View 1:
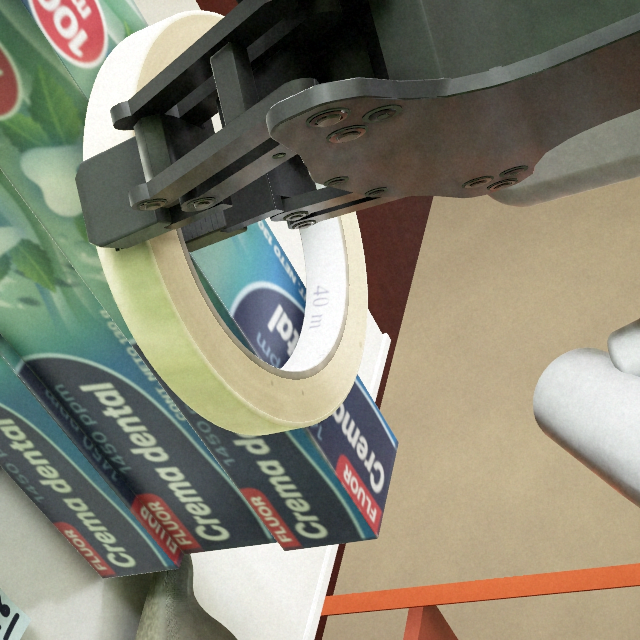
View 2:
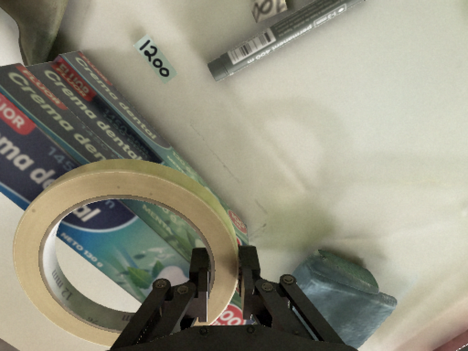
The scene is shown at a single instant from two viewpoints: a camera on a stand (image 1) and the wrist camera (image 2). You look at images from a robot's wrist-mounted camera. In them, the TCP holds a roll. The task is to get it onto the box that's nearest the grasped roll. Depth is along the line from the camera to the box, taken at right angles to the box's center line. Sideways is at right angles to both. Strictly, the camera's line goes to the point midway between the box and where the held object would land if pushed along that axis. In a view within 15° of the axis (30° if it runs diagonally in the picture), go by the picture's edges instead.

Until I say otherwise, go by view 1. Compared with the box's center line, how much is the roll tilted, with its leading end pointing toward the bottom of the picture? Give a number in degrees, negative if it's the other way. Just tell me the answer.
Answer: 0
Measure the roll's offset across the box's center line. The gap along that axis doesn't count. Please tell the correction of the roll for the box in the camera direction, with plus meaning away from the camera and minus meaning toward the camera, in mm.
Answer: +8.4 mm
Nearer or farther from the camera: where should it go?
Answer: farther
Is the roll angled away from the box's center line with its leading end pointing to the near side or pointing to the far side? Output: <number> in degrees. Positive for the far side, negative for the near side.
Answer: 1
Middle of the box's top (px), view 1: (248, 262)
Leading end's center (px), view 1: (226, 230)
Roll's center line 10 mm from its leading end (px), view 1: (259, 220)
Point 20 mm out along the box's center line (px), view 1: (314, 244)
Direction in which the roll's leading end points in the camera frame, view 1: [-0.86, 0.22, 0.46]
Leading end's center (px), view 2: (134, 254)
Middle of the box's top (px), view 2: (113, 240)
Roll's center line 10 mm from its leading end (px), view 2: (130, 267)
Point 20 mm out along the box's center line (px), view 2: (100, 266)
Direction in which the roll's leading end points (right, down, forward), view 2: [-0.05, -0.40, 0.91]
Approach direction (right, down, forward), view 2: [-0.03, -0.40, 0.92]
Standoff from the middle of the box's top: 1.3 mm
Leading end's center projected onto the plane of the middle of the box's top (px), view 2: (135, 253)
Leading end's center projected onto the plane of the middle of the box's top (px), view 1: (222, 232)
